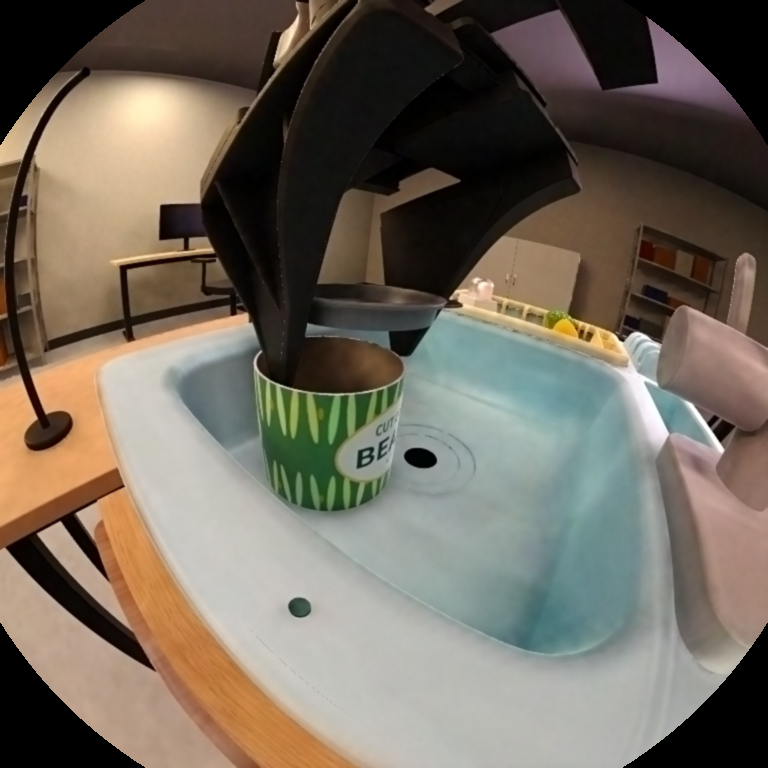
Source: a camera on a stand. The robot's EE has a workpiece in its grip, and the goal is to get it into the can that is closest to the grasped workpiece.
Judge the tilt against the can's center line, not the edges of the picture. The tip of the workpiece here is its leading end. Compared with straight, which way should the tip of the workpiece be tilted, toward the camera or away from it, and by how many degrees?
Away from the camera, 3°
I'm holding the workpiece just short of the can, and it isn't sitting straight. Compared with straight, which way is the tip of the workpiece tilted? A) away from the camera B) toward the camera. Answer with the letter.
B
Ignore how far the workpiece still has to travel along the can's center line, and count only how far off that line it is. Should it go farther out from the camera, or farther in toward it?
Farther in toward the camera, 6.2 mm.
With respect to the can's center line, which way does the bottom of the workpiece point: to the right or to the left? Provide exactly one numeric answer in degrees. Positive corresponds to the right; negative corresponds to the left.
1
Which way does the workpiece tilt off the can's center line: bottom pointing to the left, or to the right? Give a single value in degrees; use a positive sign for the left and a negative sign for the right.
-1
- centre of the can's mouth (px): x=330, y=359
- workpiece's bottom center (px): x=362, y=314
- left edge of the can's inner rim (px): x=258, y=355
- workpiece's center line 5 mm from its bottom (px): x=363, y=301
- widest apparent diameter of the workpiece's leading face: 143 px
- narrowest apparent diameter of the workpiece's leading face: 27 px
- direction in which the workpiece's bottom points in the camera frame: [-0.08, 0.92, 0.39]
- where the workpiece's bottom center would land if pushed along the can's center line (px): x=359, y=355
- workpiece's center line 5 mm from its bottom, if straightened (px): x=363, y=302
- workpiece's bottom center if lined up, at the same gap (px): x=332, y=315
